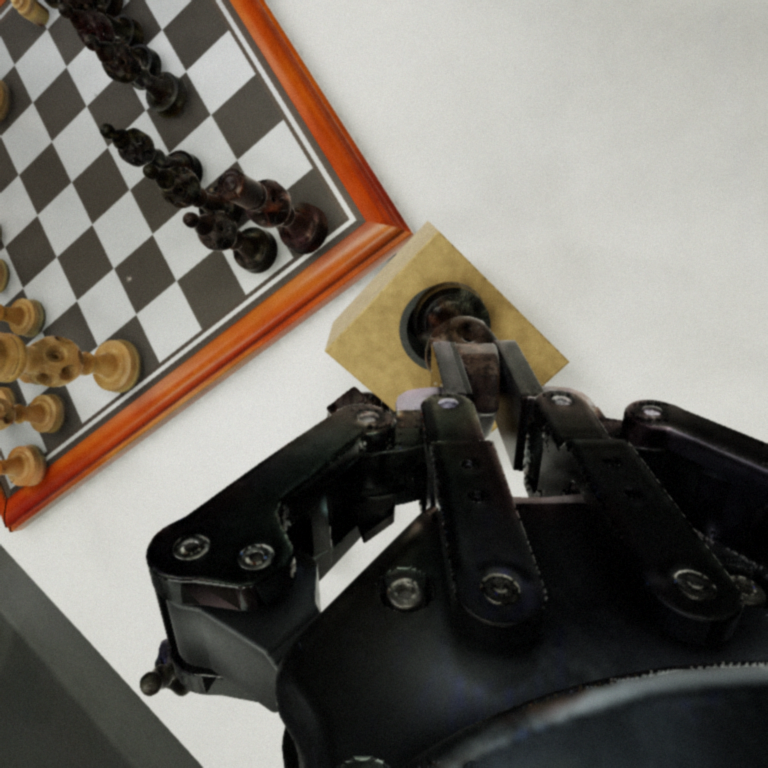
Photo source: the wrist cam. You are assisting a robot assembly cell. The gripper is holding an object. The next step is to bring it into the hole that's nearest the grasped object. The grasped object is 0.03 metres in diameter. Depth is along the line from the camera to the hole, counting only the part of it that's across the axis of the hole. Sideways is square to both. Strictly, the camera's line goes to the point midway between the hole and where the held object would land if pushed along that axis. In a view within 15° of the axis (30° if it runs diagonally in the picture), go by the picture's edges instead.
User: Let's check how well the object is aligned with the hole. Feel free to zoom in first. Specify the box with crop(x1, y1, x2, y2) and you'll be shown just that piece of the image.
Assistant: crop(360, 240, 590, 470)
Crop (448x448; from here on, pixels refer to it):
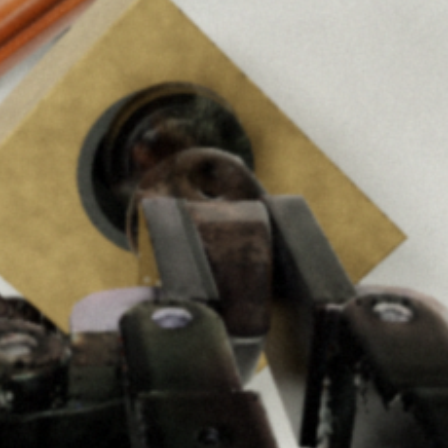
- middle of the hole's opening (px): (165, 174)
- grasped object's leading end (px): (173, 151)
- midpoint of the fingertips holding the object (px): (215, 258)
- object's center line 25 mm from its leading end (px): (190, 183)
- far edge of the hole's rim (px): (194, 237)
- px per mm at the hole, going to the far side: 4.5
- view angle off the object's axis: 16 degrees
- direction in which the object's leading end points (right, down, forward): [-0.02, -0.35, 0.94]
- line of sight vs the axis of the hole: 16 degrees
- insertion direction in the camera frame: [-0.01, -0.35, 0.94]
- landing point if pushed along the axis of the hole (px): (173, 150)
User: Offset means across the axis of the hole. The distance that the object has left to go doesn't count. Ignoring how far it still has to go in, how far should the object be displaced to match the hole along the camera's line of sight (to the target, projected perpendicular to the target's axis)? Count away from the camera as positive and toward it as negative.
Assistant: +4 mm
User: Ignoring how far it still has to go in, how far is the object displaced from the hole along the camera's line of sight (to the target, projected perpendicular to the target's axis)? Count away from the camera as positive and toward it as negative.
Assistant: -4 mm
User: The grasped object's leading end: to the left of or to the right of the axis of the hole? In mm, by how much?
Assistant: 4 mm right
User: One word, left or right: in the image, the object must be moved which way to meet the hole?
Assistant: left
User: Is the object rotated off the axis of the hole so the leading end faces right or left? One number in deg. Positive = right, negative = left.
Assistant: 0
